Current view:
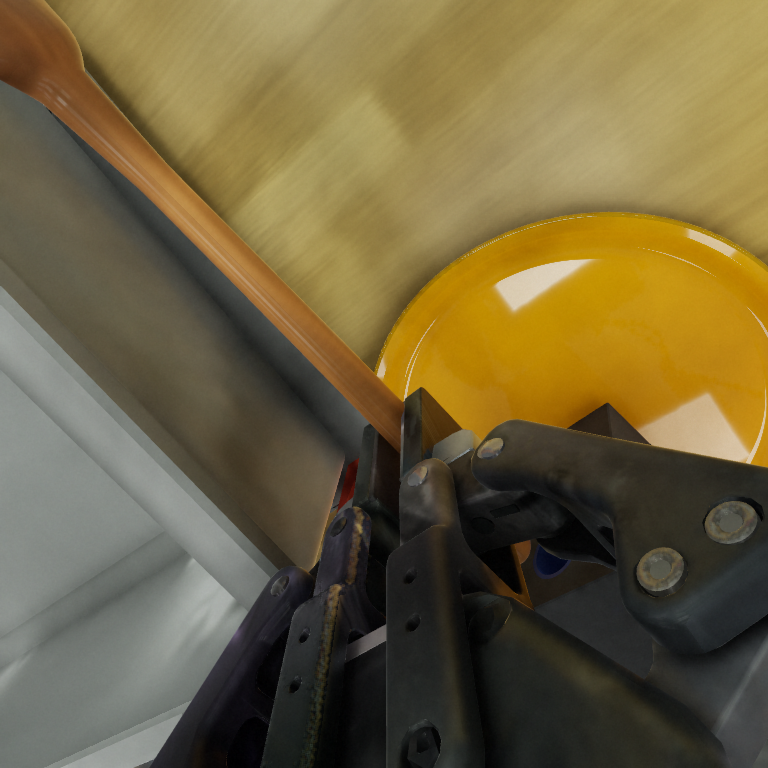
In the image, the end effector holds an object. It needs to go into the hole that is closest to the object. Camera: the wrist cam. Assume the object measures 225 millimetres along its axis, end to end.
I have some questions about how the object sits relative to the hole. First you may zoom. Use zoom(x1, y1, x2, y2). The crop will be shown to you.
zoom(460, 490, 650, 680)
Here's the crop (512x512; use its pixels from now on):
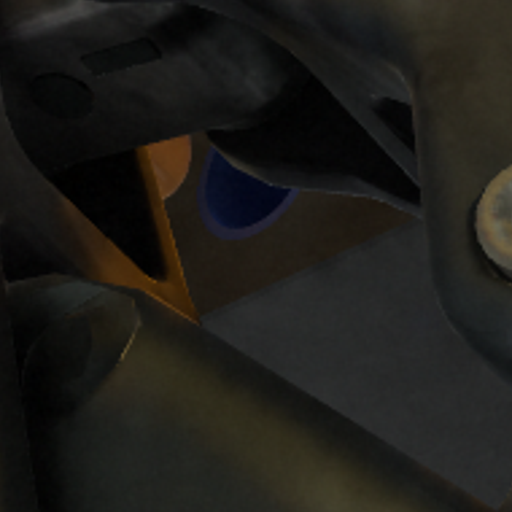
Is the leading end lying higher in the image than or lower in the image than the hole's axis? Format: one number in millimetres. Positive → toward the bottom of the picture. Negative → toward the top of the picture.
7.5
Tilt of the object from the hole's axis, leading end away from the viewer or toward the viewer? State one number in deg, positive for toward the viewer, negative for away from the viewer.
-10
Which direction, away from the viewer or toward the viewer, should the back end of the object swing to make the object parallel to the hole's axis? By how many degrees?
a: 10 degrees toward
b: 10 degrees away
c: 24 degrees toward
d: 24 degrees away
b
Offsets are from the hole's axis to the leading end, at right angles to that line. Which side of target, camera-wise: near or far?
Near.
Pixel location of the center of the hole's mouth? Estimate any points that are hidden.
(255, 163)
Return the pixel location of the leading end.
(170, 171)
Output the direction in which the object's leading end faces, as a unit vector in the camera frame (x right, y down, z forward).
[0.65, 0.68, 0.34]
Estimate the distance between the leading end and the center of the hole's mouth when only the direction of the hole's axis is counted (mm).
14.6 mm
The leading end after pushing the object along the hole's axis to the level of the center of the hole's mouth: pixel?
(256, 247)
